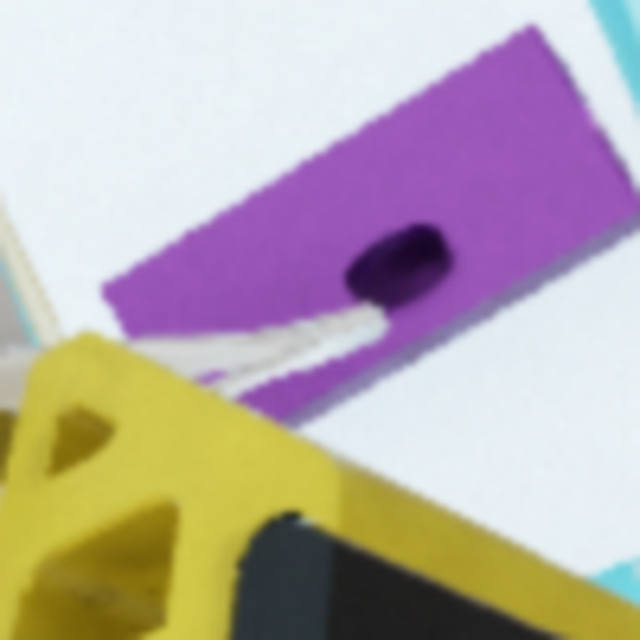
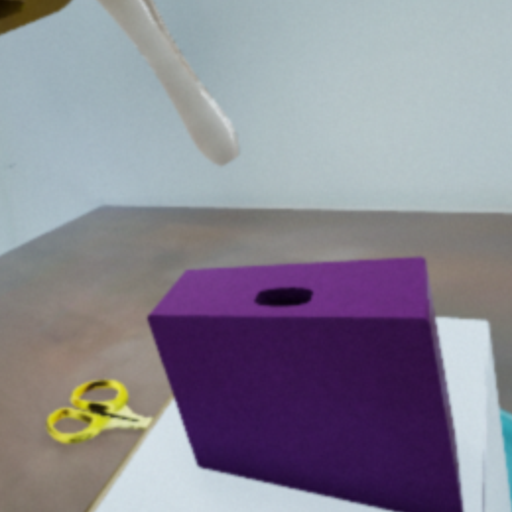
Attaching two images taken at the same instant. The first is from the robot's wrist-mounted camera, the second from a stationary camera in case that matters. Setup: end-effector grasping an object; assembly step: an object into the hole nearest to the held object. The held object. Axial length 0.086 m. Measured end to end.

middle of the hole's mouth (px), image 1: [399, 269]
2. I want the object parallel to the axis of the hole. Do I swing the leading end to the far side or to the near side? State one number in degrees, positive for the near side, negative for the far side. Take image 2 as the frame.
-10
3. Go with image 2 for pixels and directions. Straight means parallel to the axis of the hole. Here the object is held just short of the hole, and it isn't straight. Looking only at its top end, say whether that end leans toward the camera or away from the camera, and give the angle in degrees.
Away from the camera, 10°
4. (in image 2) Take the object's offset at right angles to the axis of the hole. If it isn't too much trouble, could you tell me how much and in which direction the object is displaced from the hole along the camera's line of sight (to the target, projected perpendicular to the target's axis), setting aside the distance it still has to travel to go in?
4 mm toward the camera
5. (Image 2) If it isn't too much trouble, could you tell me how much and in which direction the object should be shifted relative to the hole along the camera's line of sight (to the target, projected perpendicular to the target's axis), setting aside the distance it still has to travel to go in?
4 mm away from the camera
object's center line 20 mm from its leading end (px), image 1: [237, 365]
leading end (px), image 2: [230, 161]
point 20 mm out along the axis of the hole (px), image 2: [255, 188]
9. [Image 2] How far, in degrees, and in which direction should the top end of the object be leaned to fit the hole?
17° to the right
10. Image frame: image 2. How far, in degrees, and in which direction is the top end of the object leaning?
17° to the left
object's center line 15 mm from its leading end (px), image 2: [177, 78]
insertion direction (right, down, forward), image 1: [0.26, -0.01, 0.97]
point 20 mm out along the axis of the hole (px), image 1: [363, 267]
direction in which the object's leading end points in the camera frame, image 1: [0.54, -0.14, 0.83]
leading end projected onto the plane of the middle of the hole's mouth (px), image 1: [415, 320]
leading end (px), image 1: [368, 325]
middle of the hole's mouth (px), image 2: [283, 296]
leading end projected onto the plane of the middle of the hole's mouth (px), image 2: [270, 311]
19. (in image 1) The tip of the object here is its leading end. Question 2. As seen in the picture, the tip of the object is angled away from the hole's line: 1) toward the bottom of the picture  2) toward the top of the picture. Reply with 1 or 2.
2
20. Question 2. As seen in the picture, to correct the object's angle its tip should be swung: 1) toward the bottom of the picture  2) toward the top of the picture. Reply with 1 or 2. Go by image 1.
1
